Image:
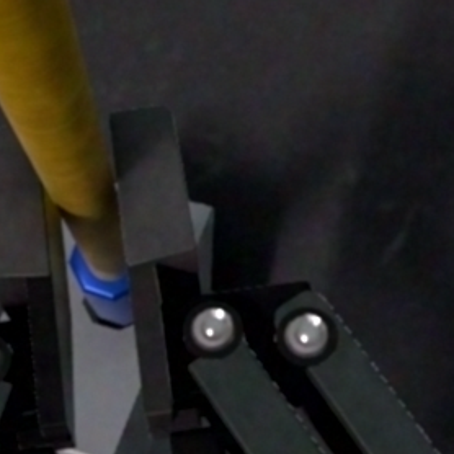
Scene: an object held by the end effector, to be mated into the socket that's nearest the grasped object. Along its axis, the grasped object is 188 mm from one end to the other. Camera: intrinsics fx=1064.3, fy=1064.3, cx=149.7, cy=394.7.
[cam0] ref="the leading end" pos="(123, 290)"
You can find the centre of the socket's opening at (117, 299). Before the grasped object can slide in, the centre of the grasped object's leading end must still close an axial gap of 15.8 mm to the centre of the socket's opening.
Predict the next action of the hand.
Tilt the object's back end 2° to the right and 25° away from the viewer, pivoting on its leading end. Shift the object 1.3 mm to the left and 8.0 mm away from the viewer. Then slide it straight in.
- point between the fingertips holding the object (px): (81, 136)
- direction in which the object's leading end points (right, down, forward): [0.03, 0.04, 1.00]
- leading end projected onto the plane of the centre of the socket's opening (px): (126, 329)
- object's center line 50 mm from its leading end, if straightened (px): (107, 128)
